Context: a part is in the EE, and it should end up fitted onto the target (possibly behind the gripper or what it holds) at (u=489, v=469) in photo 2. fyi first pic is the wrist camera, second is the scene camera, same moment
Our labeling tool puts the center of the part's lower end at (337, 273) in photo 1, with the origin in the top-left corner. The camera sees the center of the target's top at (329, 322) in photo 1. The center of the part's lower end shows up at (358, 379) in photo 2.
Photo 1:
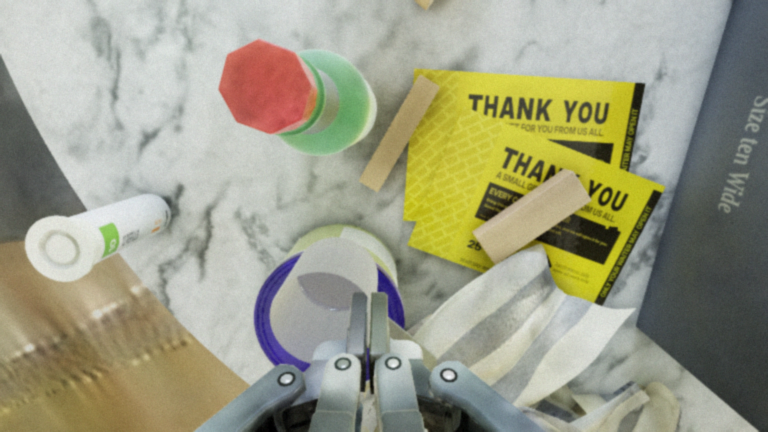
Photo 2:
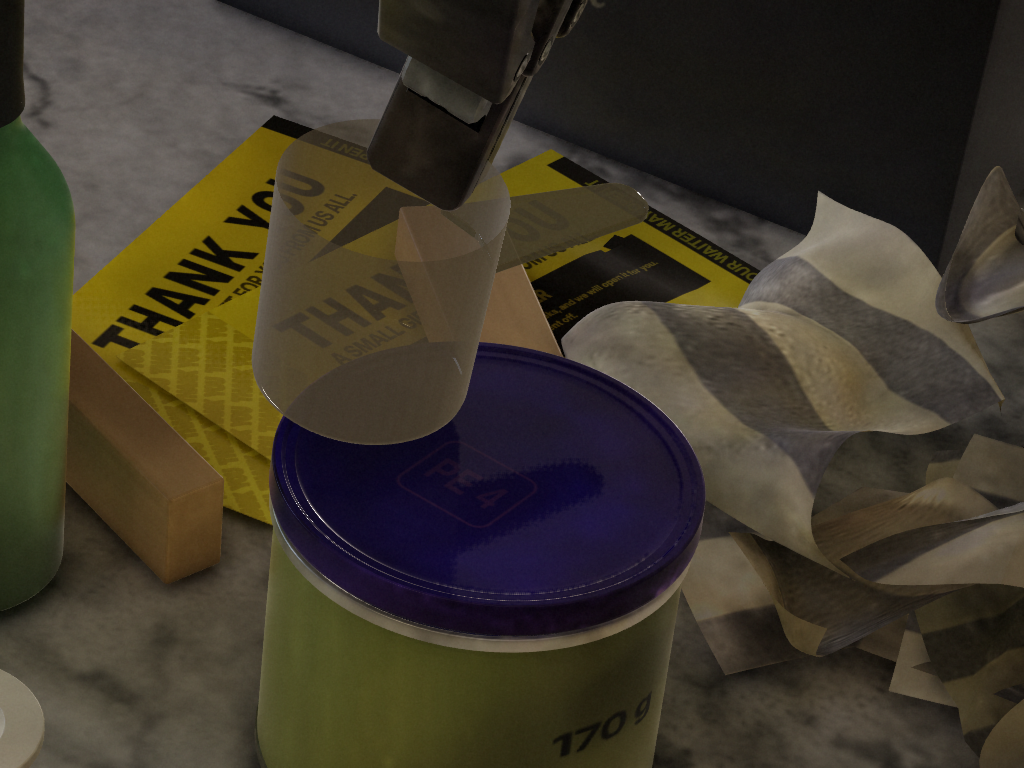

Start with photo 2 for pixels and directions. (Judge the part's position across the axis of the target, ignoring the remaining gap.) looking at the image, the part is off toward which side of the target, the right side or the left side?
the left side
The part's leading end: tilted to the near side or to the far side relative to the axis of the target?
far side
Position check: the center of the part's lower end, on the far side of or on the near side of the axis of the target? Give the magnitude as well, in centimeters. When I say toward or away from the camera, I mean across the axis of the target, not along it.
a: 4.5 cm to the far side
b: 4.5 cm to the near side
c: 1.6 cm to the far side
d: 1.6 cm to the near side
c
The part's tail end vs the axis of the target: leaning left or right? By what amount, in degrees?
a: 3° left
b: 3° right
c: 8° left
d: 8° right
b
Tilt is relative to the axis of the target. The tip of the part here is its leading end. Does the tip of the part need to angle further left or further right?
Further right
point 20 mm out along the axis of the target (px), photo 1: (324, 340)
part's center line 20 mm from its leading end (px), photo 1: (332, 290)
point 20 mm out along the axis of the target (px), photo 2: (500, 387)
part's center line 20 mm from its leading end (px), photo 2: (372, 301)
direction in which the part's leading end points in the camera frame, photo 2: [-0.17, 0.77, 0.62]
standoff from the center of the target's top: 0.6 cm
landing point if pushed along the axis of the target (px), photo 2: (355, 405)
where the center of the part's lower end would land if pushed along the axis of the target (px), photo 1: (338, 269)
